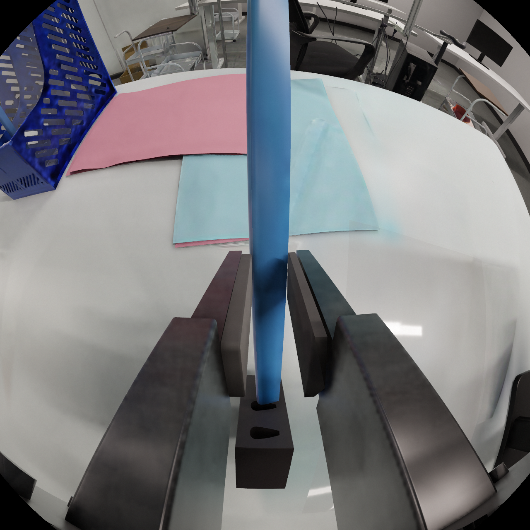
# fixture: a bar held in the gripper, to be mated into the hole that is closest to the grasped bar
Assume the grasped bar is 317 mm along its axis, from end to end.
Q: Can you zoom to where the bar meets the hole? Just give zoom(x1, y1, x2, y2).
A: zoom(210, 320, 310, 420)
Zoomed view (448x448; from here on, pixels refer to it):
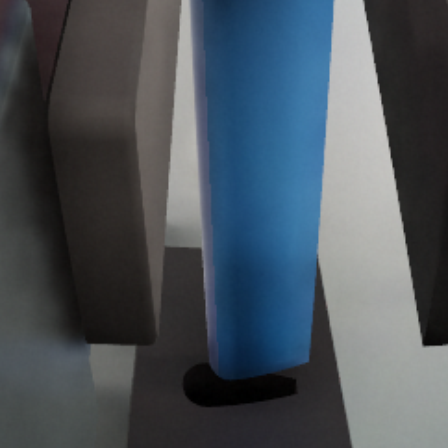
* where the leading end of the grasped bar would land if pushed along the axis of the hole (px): (256, 379)
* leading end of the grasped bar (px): (258, 355)

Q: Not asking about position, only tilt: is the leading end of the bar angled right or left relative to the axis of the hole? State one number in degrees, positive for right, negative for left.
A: +2.2

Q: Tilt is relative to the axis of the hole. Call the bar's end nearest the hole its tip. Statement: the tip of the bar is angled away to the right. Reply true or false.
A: true
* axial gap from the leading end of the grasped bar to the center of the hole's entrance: 4.2 mm
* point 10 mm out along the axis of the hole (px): (243, 327)
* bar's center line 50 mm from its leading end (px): (260, 99)
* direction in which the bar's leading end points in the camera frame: [0.00, 0.89, 0.45]

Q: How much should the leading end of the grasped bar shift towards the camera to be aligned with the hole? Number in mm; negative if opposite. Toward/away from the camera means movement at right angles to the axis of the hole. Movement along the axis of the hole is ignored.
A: +1.7

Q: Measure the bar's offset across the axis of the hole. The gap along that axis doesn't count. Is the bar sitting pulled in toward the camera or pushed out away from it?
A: Pushed out away from the camera, 1.7 mm.

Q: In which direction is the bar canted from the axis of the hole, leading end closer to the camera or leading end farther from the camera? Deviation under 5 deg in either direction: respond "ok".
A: farther

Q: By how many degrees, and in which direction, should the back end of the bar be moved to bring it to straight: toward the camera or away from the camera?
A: 22.1°, away from the camera
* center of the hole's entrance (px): (239, 385)
